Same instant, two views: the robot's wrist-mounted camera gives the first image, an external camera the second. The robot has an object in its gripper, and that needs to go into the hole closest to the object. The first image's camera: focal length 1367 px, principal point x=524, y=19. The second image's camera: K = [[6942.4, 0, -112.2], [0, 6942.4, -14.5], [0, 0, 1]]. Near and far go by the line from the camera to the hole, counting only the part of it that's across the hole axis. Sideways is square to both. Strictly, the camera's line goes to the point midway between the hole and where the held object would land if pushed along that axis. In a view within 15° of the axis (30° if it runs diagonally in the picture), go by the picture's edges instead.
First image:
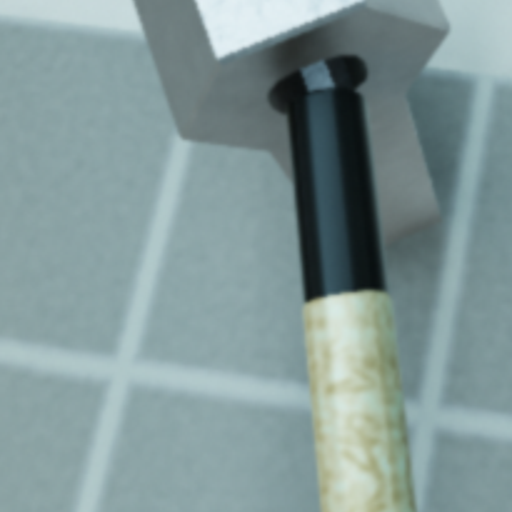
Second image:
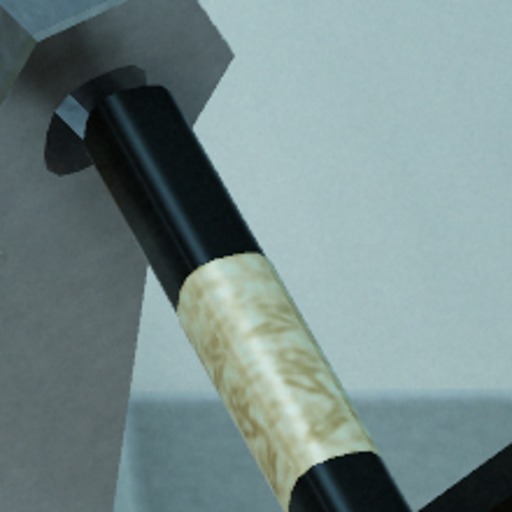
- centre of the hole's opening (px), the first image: x=318, y=85
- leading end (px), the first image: x=326, y=99
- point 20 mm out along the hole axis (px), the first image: x=394, y=276
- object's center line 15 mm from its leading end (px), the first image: x=343, y=258
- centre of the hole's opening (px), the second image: x=96, y=120
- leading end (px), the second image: x=125, y=115
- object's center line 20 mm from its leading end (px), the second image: x=229, y=300
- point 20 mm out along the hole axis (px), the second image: x=258, y=279
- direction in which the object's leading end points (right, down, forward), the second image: [-0.36, -0.67, 0.65]
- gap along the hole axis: 2.9 mm
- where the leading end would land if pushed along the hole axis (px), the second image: x=102, y=92
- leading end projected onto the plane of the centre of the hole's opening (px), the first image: x=316, y=73
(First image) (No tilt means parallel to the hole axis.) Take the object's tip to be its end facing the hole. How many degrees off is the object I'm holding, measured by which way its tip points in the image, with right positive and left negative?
14°
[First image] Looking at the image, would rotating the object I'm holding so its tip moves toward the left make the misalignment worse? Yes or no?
No
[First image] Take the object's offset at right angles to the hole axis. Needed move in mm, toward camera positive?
-2.8 mm
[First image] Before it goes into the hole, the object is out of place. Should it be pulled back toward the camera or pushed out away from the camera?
Pushed out
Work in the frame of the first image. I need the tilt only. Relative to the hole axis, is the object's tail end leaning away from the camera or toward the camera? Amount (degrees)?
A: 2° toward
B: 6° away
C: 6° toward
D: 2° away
D
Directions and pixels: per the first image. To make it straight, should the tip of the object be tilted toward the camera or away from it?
The tip should be tilted 2° away from the camera.
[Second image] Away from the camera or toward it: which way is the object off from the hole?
toward
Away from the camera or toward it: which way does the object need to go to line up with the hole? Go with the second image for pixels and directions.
away
